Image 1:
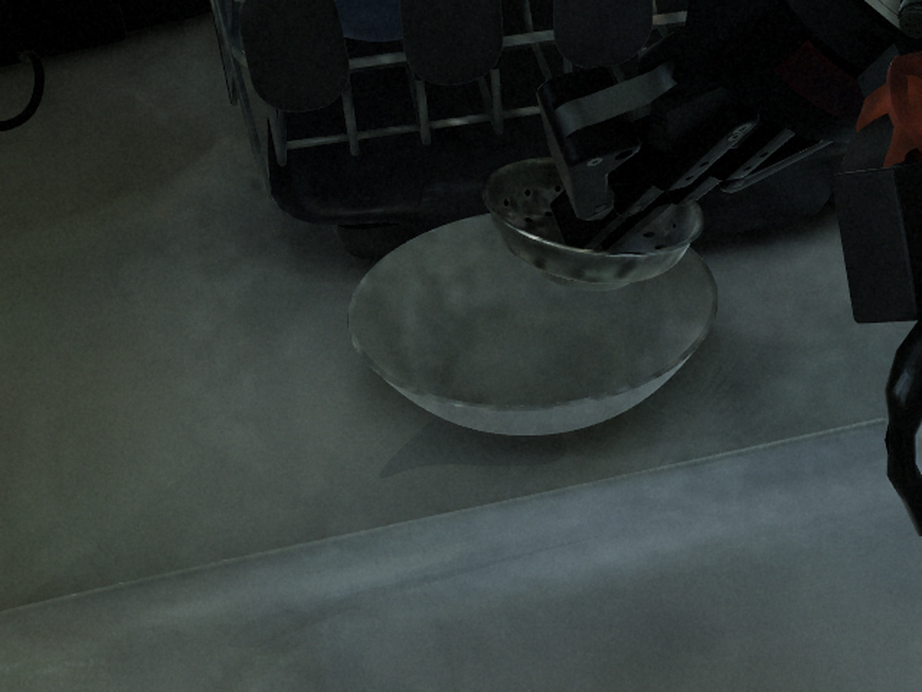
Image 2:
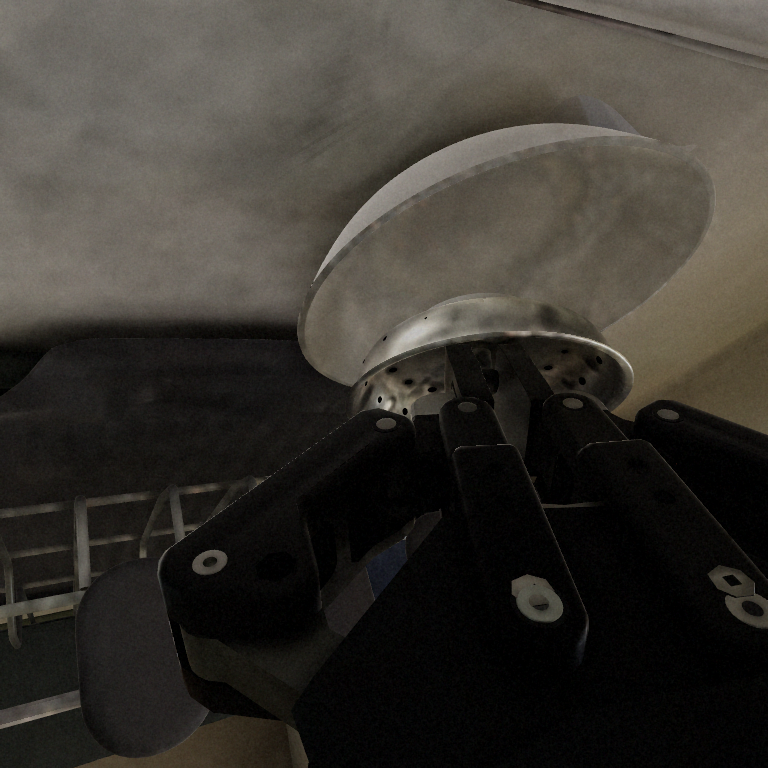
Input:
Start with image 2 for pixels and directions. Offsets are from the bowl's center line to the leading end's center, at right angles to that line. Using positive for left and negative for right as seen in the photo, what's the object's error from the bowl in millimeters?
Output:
+10.4 mm
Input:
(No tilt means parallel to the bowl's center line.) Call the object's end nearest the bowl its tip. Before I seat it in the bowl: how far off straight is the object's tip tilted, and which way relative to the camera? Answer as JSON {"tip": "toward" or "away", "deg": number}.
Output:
{"tip": "away", "deg": 7}
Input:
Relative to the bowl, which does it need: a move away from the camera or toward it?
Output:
away
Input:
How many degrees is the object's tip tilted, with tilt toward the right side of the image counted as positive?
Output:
11°
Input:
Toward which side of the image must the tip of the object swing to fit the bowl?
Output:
Left
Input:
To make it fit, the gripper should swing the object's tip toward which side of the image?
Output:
Left
